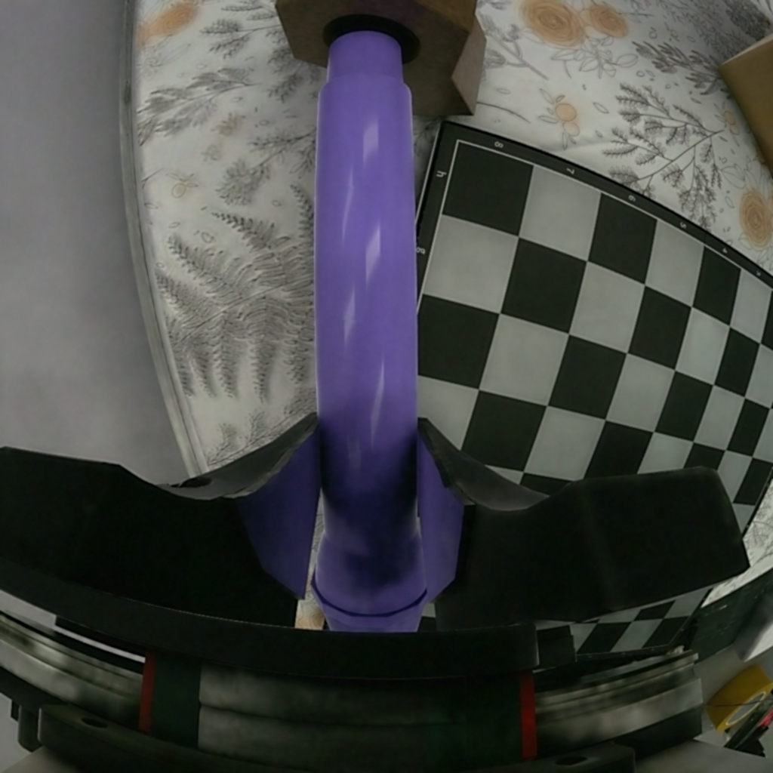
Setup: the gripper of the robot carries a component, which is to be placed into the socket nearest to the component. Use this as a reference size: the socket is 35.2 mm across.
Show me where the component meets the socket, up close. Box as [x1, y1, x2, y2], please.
[150, 0, 550, 400]
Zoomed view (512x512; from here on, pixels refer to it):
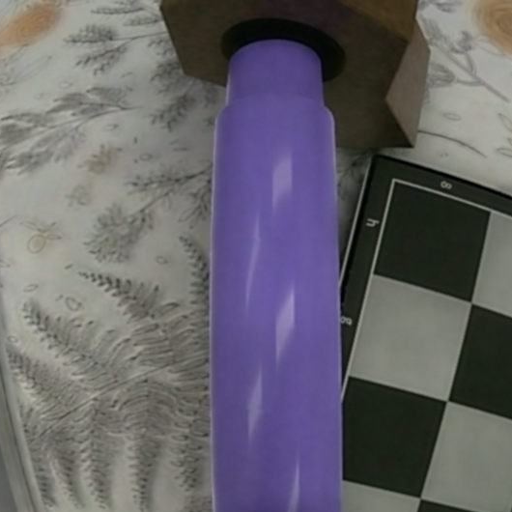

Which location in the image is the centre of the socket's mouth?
[282, 54]

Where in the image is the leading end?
[275, 62]

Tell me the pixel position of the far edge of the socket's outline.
[275, 82]

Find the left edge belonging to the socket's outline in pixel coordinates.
[219, 43]

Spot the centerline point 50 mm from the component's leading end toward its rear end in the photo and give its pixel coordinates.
[274, 220]

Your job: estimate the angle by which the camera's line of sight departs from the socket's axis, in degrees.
57 deg

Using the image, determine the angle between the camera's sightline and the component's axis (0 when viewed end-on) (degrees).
55 deg

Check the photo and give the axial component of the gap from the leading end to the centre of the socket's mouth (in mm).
3 mm

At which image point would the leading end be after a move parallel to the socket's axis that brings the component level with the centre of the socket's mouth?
[277, 53]

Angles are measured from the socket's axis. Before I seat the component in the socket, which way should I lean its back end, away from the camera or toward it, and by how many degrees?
Away from the camera, by 3 degrees.

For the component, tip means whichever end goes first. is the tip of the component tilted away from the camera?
yes

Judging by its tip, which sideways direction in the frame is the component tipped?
Left

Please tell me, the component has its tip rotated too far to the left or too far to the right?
Too far to the left.

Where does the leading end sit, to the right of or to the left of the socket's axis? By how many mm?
Left, 1 mm

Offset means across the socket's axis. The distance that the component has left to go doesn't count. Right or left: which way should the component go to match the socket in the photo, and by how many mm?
Right, 1 mm
